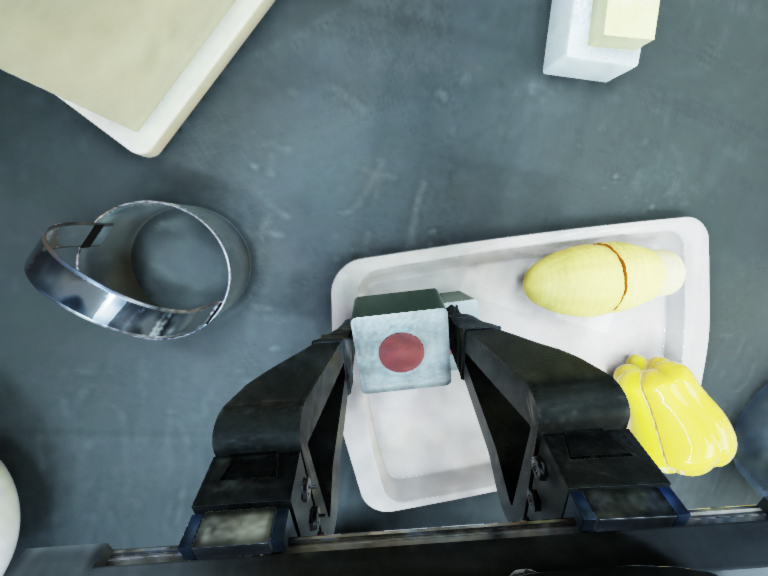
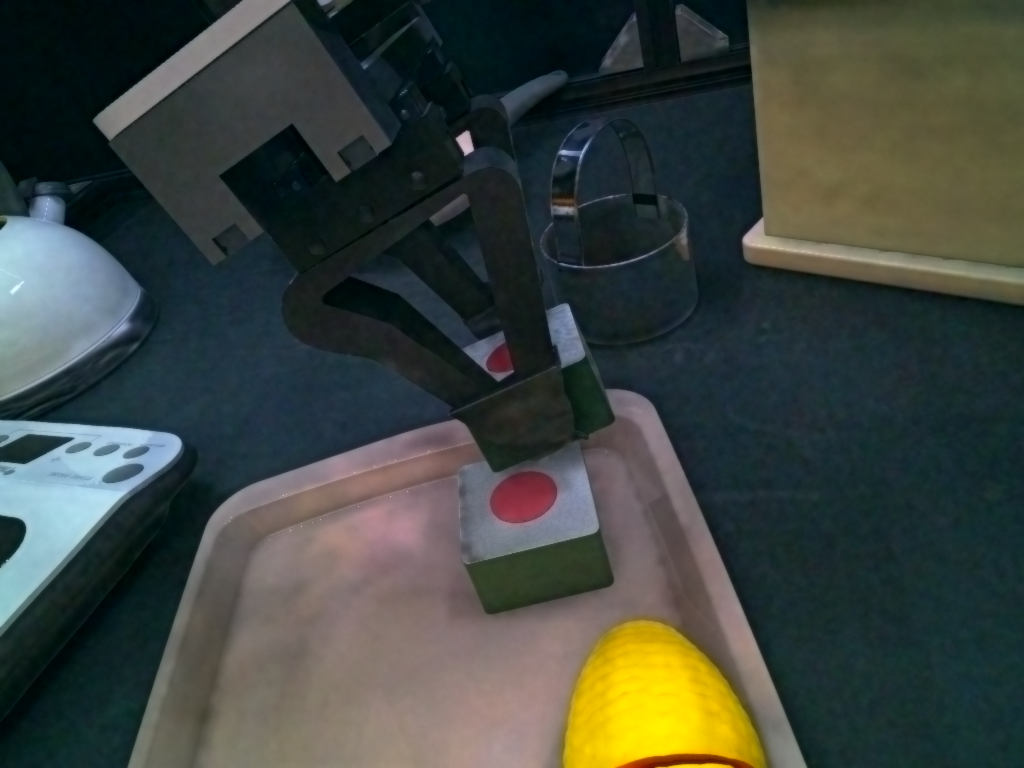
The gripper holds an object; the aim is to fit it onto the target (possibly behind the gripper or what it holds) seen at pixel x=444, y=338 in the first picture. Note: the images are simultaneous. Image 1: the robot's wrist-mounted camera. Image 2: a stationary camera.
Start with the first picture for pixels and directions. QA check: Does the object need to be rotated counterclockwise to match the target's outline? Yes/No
No
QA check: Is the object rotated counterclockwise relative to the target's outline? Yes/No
Yes
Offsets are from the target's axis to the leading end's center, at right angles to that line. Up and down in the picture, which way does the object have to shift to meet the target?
Down
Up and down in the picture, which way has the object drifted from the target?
Up
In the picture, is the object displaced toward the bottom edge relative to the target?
No
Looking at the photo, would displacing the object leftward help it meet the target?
No
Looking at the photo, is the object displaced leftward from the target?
Yes
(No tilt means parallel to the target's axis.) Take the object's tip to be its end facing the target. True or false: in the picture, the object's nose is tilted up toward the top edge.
True
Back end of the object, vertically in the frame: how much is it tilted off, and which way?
10°, down
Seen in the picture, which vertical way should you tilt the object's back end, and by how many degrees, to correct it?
Up, 10°
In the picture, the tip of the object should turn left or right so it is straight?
left
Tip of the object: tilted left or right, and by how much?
Right by 7°
